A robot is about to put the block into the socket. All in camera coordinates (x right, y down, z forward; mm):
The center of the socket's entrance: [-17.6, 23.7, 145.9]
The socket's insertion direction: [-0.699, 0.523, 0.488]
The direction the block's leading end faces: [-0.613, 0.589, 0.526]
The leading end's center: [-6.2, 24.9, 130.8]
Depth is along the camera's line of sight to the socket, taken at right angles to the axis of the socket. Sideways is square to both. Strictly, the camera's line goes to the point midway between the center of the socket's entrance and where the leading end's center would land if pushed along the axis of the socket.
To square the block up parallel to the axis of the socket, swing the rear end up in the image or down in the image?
down
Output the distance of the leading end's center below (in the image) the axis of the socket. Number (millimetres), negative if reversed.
8.8
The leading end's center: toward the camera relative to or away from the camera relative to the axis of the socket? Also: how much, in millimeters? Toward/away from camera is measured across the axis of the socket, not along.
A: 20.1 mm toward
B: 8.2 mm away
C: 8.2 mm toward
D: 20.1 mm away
C
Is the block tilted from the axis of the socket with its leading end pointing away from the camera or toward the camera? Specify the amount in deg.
away, 3.4°
